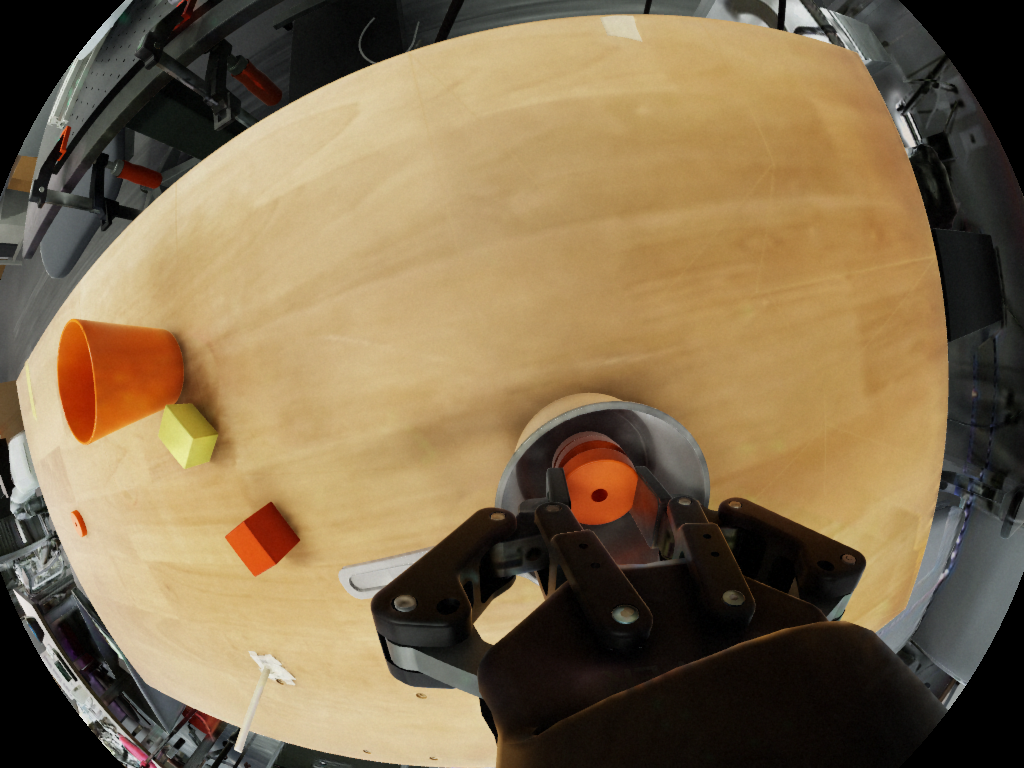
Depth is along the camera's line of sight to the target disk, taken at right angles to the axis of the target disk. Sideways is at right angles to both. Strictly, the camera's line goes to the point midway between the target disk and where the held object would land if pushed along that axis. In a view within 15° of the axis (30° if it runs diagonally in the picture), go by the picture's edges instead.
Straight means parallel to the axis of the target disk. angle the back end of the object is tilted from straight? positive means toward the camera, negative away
-12°
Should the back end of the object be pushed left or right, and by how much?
Right, 6°
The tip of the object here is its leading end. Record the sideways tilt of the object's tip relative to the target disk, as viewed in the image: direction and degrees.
Right, 6°
